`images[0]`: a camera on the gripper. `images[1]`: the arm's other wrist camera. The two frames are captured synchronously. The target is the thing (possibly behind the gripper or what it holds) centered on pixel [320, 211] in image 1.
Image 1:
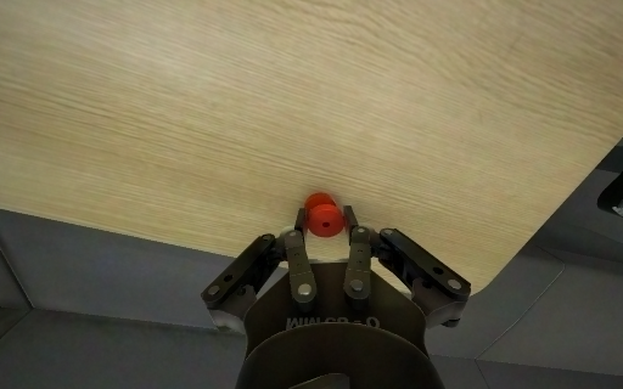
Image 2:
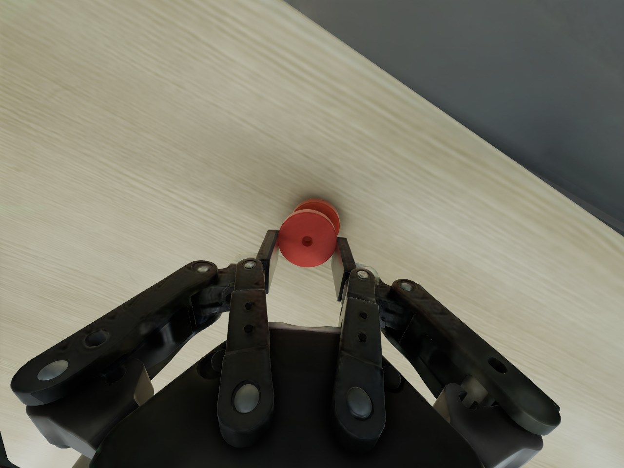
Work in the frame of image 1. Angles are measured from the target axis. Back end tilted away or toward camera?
away
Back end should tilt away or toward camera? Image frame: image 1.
toward
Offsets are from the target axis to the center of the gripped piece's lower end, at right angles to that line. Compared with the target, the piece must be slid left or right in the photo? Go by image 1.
Left
